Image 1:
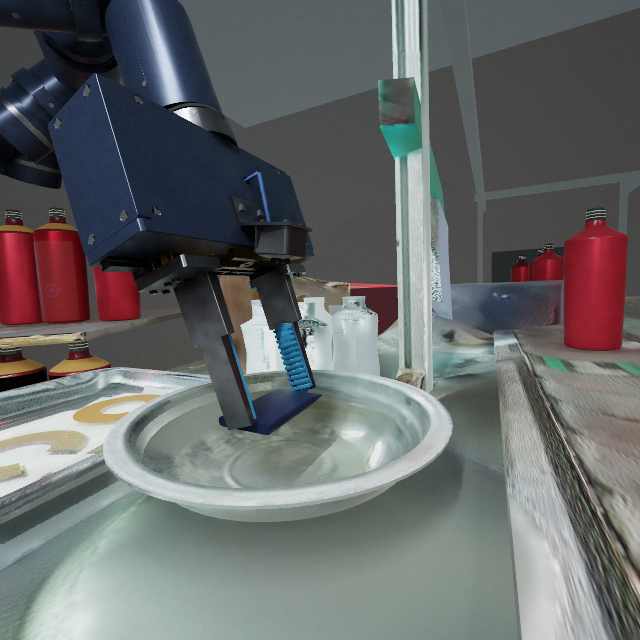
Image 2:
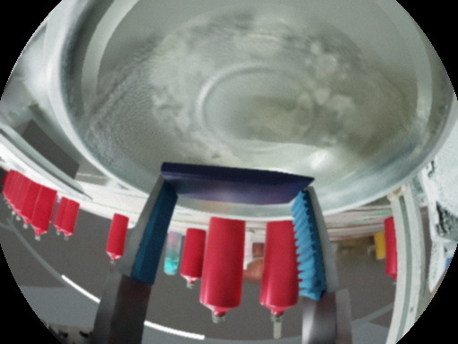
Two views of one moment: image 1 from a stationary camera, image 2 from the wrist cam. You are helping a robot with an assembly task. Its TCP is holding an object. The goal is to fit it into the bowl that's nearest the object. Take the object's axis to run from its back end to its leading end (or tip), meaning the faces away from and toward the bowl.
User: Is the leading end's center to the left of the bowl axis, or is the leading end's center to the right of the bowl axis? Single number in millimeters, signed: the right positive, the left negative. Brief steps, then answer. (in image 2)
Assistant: Leading end at (230, 182), bowl at (257, 182)
Gap along the axis ≈ 1.9 mm
Pushed straight in, it lands at (230, 178)
Its miss has a component of 27.0 px to the left
Scale that way ≈ 1.98 px/mm
Offset = 27.0 / 1.98 = 13.6 mm
=> -13.6

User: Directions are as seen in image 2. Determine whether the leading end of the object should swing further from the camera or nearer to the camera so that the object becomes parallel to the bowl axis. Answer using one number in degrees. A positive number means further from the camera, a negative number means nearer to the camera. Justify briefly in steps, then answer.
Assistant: Leading end at (230, 182)
10 mm back along its center line: (228, 201)
If it were straight, that would be at (228, 201)
The difference has a component of 0.1 px further from the camera
At about 0.64 px/mm, that's 0.1 / 0.64 = 0.2 mm
Its back end leans asin(0.2 / 10) = 1° that way, so its leading end points nearer to the camera
=> 1

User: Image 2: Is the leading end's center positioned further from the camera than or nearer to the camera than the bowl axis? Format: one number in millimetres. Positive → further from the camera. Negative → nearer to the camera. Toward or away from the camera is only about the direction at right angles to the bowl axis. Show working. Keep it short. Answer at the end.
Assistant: Image 2: leading end at (230, 182), bowl at (257, 182)
Image 1: leading end at (272, 412), bowl at (287, 409)
Let g be the gap along the axis, d the offset away from image 2's camera, and s the offset to the right in image 2
s ≈ -13.6 mm
In image 2 it looks 0.0 mm out along the axis: 0.91 g + 0.41 d + 0.04 s = 0.0
In image 1 it looks -9.3 mm across the axis (right is positive): 0.87 d + 0.49 s = -9.3
Solving: g = 2.0 mm, d = -3.0 mm
=> -3.0

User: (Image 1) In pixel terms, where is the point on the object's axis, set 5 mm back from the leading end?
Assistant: (272, 405)

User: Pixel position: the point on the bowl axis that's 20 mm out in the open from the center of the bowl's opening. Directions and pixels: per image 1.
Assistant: (285, 379)

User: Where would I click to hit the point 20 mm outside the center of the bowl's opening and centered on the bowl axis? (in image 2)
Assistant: (256, 221)

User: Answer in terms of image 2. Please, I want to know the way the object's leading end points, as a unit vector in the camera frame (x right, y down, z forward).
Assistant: [0.10, -0.89, 0.44]

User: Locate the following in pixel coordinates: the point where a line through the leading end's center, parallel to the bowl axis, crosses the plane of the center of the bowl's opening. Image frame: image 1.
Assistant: (272, 415)

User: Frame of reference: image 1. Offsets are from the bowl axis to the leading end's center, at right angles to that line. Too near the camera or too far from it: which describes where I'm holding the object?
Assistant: Too near the camera.
